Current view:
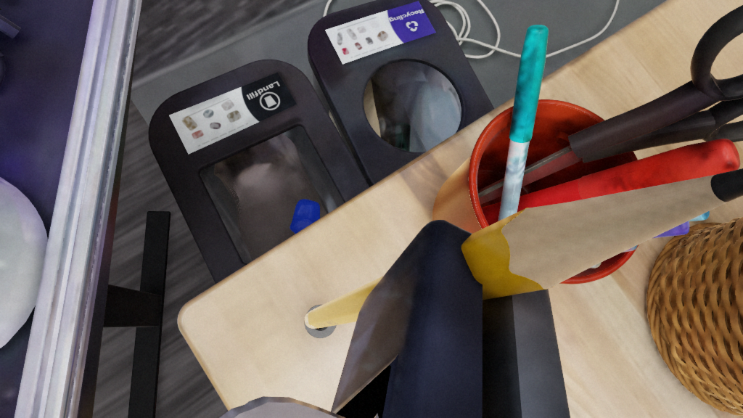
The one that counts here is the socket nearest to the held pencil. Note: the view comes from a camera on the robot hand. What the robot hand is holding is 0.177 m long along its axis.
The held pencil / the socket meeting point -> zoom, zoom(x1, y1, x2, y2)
zoom(260, 260, 360, 360)
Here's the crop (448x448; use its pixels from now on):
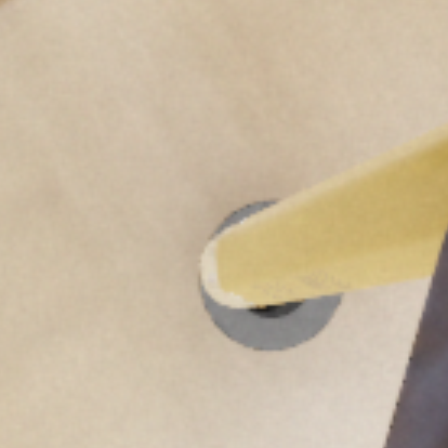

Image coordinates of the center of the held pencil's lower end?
[239, 267]

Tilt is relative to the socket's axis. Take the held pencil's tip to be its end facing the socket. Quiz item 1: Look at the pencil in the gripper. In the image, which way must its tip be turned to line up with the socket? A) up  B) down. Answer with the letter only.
A

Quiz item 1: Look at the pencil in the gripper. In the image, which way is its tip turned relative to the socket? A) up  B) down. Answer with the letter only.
B

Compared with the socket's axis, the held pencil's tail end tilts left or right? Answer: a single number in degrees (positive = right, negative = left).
6.4

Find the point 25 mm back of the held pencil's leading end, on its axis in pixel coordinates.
[280, 253]

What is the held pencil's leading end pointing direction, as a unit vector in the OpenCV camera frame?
[-0.26, 0.28, 0.92]

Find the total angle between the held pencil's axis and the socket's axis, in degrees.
6.9
